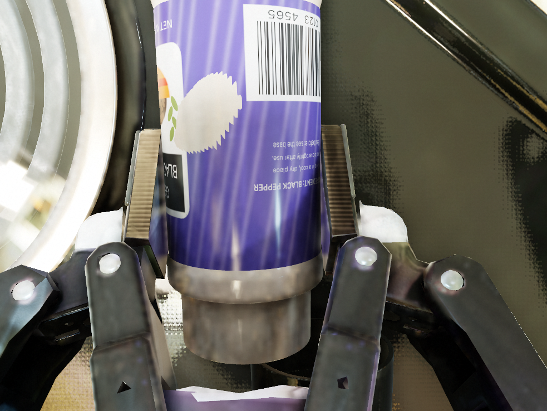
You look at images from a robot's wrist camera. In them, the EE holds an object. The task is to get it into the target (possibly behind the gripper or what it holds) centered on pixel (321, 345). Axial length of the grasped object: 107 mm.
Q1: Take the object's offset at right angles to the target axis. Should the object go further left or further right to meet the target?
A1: right
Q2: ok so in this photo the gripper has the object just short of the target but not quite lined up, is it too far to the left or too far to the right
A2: too far to the left
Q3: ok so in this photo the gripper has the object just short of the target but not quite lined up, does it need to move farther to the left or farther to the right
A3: farther to the right
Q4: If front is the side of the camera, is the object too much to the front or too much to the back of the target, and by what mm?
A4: Too much to the front, 3.5 mm.
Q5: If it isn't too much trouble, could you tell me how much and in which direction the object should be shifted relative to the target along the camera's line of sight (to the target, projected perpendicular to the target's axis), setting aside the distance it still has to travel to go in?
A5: 3.5 mm away from the camera
